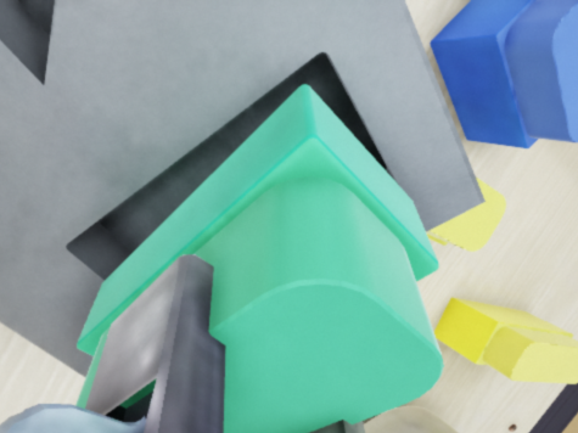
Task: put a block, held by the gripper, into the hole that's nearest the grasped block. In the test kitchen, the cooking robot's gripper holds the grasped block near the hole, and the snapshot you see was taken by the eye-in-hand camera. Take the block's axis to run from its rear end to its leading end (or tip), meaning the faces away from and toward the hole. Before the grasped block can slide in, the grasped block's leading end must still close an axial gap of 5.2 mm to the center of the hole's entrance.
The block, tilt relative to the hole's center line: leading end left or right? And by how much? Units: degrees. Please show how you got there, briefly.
Leading end at [240, 249]
30 mm back along its center line: [230, 367]
If it were straight, that would be at [238, 358]
The difference has a component of 8.0 px left
At about 6.3 px/mm, that's 8.0 / 6.3 = 1.3 mm
Its rear end leans asin(1.3 / 30) = 2° that way, so its leading end points right
=> Right, 2°
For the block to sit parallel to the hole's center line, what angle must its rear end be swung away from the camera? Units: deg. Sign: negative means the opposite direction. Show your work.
If it were straight, the block would be seen about 35° from end-on
It's seen about 39° from end-on
Its rear end leans 39 - 35 = 4° away from the camera, so its leading end points toward the camera
=> -4
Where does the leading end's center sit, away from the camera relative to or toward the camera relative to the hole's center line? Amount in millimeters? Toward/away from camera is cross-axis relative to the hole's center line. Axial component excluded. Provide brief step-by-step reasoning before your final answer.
Leading end at [240, 249], hole at [229, 226]
Gap along the axis ≈ 5.2 mm
Pushed straight in, it lands at [241, 235]
Its miss has a component of 8.9 px away from the camera
Scale that way ≈ 3.91 px/mm
Offset = 8.9 / 3.91 = 2.3 mm
=> Away, 2.3 mm
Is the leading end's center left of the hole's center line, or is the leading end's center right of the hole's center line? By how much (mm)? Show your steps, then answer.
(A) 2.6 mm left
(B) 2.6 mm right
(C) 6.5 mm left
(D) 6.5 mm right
Leading end at [240, 249], hole at [229, 226]
Gap along the axis ≈ 5.2 mm
Pushed straight in, it lands at [241, 235]
Its miss has a component of 12.0 px right
Scale that way ≈ 4.58 px/mm
Offset = 12.0 / 4.58 = 2.6 mm
=> B
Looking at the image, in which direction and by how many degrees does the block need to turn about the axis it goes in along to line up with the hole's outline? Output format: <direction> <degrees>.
clockwise 10
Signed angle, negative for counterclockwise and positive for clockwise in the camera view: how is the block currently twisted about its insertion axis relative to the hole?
-10°
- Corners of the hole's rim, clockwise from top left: [63, 246], [325, 48], [408, 204], [170, 335]
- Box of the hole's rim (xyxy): [63, 48, 408, 335]
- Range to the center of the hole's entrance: 9.3 cm
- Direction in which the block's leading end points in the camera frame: [0.05, -0.70, 0.71]
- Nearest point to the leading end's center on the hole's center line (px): [228, 239]
